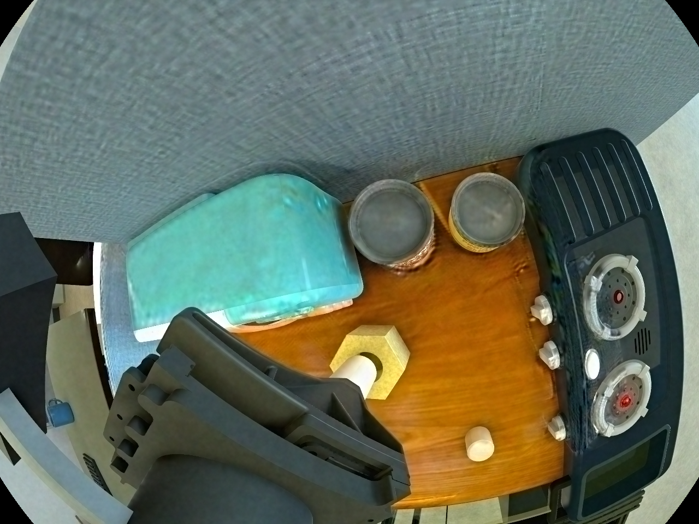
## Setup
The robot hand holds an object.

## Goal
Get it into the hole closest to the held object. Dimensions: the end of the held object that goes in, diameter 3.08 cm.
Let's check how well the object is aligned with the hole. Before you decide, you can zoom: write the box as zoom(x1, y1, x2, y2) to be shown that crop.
zoom(300, 320, 400, 420)
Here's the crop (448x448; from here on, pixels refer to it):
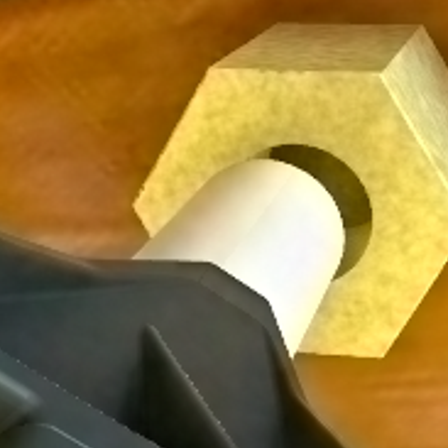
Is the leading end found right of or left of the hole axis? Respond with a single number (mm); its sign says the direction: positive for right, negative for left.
-2
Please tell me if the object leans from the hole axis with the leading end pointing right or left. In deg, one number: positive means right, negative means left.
-2
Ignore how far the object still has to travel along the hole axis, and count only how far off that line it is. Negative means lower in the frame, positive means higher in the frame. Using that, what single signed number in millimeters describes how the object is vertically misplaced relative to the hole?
+1 mm
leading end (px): (266, 232)
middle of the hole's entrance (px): (295, 217)
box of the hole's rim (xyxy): [220, 143, 372, 288]
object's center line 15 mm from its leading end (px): (246, 259)
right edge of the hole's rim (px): (372, 223)
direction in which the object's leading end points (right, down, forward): [0.27, 0.04, 0.96]
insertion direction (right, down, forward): [0.29, 0.05, 0.96]
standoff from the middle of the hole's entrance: 14 mm
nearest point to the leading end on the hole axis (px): (277, 240)
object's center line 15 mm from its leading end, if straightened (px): (244, 258)
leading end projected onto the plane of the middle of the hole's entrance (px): (285, 210)
